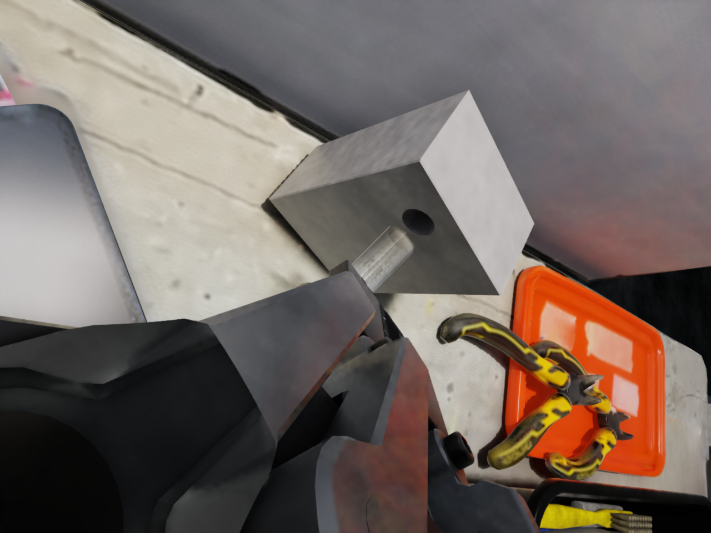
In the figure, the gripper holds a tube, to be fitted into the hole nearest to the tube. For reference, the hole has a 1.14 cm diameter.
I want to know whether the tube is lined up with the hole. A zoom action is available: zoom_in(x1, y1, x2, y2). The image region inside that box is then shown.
zoom_in(350, 170, 480, 300)
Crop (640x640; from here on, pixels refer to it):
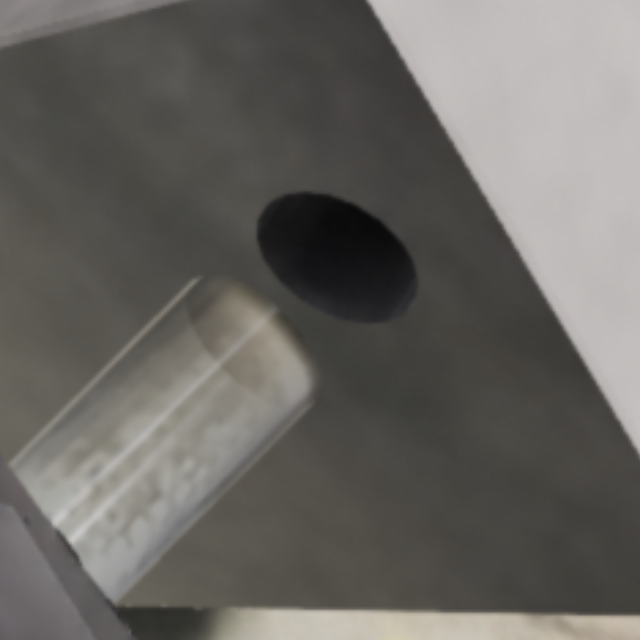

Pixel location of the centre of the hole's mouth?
(336, 259)

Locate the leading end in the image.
(252, 342)

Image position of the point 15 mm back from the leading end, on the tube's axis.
(97, 497)

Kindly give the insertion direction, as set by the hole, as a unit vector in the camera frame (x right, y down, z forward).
[0.50, -0.72, 0.48]

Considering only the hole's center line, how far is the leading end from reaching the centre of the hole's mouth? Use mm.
9 mm

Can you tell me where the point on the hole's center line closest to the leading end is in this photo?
(272, 359)

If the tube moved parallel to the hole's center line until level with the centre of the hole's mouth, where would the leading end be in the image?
(317, 242)

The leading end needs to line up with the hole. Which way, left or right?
right

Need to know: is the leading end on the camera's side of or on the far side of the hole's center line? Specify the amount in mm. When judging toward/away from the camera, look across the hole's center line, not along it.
0 mm

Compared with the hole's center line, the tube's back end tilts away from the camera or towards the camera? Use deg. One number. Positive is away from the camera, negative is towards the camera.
6

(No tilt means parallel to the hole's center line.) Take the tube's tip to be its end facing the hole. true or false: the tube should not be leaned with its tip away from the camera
false

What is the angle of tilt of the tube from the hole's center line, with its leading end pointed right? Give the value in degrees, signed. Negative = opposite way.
11
